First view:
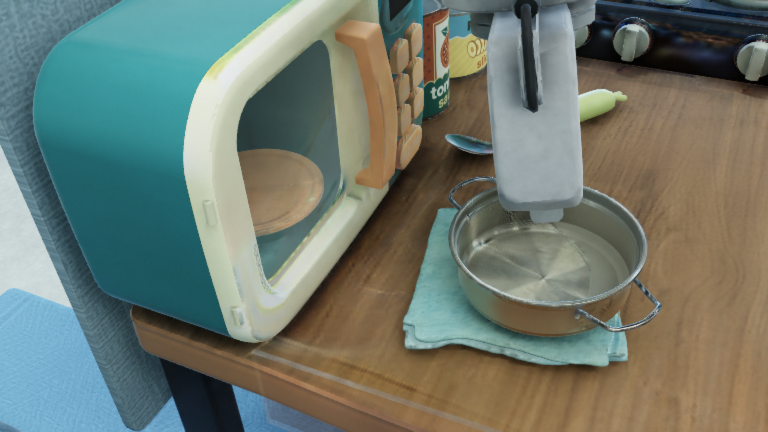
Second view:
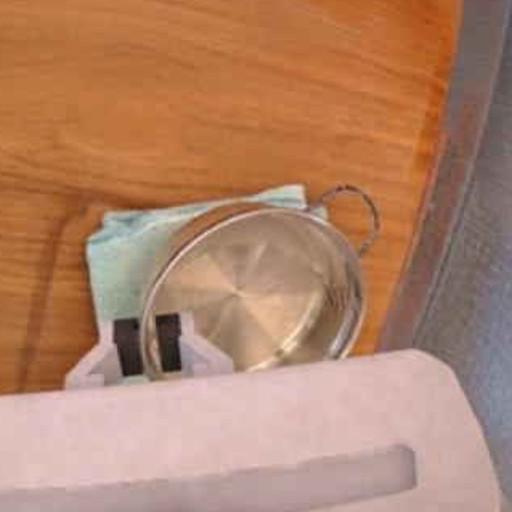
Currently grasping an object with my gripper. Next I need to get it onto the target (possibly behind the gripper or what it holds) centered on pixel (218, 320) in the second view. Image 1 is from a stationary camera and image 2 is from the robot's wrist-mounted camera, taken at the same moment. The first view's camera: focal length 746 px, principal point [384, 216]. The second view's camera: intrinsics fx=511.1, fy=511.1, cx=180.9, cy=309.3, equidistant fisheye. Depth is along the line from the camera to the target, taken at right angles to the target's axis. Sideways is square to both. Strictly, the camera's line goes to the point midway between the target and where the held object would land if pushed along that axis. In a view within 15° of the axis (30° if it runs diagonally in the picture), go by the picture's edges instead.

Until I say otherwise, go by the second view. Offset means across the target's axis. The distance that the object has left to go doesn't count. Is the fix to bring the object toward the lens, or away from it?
Away from the lens, 9.0 mm.
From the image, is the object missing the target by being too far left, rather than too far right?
No
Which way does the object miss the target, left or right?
right
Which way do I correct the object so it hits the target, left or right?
left
